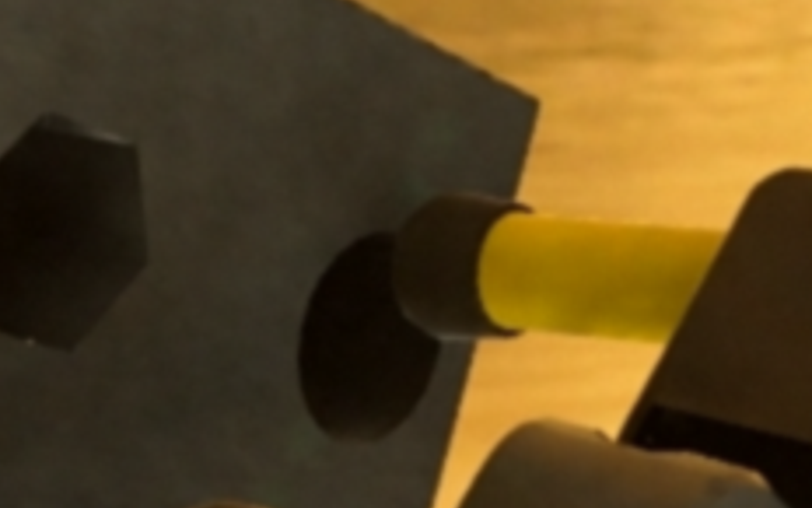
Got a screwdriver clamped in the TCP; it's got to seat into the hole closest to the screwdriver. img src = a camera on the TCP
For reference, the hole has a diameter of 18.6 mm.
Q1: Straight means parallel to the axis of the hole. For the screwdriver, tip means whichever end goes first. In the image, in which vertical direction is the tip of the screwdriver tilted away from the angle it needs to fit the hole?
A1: Down
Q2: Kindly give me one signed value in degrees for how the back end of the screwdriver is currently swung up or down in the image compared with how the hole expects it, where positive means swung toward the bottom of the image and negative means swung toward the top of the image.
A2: -5°
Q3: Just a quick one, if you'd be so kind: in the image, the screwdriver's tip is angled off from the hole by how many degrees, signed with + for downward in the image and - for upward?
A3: +5°
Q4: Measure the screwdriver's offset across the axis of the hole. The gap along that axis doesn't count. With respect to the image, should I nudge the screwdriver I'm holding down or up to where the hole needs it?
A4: down
